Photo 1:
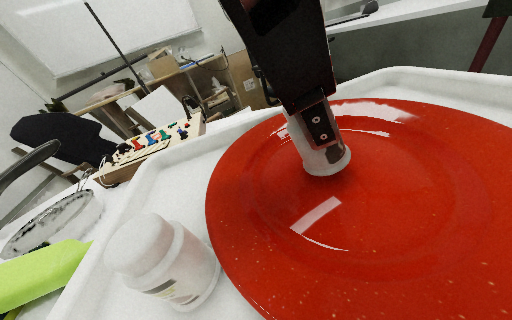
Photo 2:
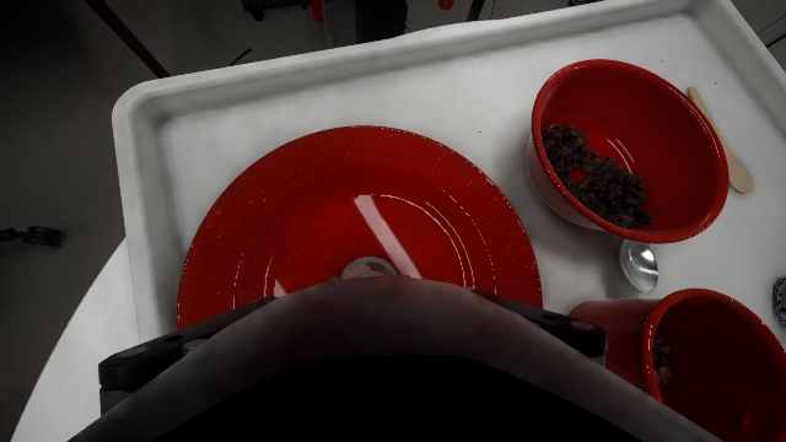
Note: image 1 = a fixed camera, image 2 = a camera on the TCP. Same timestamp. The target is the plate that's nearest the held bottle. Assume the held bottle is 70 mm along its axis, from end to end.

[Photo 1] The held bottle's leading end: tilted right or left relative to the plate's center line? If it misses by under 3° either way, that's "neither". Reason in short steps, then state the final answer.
Leading end at (325, 159)
10 mm back along its center line: (322, 152)
If it were straight, that would be at (325, 151)
The difference has a component of 3.1 px left
At about 1.13 px/mm, that's 3.1 / 1.13 = 2.7 mm
Its top leans asin(2.7 / 10) = 16° that way, so its leading end points right
Final answer: Right
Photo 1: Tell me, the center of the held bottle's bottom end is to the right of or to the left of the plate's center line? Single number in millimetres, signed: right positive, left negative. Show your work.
Leading end at (325, 159), plate at (329, 164)
Gap along the axis ≈ 5.9 mm
Pushed straight in, it lands at (325, 163)
Its miss has a component of 4.1 px left
Scale that way ≈ 1.08 px/mm
Offset = 4.1 / 1.08 = 3.8 mm
Final answer: -3.8
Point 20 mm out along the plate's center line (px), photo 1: (329, 148)
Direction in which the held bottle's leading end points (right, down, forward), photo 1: [0.53, 0.68, 0.51]
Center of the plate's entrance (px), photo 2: (371, 282)
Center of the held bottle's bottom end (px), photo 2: (369, 287)
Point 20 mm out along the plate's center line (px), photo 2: (372, 281)
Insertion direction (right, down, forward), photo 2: [-0.10, 0.27, 0.96]
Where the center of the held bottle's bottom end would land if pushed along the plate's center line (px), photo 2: (369, 287)
